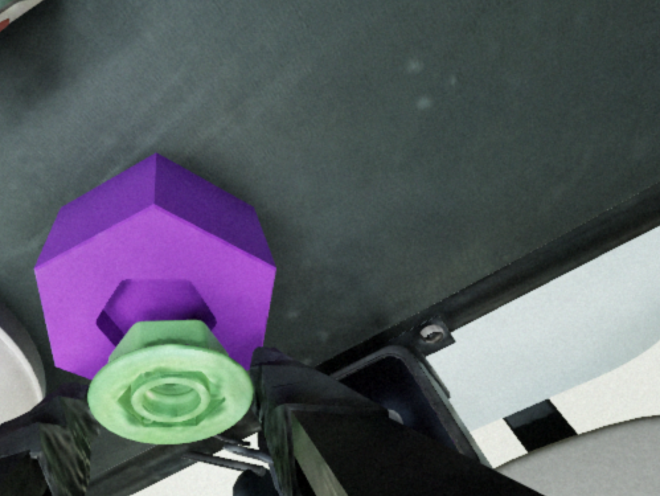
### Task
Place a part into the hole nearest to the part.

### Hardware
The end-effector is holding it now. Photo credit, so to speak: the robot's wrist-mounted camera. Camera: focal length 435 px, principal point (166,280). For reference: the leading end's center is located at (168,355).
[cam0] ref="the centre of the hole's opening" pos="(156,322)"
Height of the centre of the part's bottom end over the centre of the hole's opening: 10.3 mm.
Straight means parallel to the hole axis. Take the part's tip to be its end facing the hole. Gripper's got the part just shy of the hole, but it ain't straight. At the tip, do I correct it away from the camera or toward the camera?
Away
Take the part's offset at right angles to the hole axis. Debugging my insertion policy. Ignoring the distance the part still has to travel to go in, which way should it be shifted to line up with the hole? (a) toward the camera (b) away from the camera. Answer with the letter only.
a
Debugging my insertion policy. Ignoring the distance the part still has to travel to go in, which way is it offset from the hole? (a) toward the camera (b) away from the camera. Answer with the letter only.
b
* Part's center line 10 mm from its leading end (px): (170,391)
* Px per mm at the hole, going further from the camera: 3.0
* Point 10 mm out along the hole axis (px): (155,351)
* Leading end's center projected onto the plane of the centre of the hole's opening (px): (168,325)
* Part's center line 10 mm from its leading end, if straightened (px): (168,389)
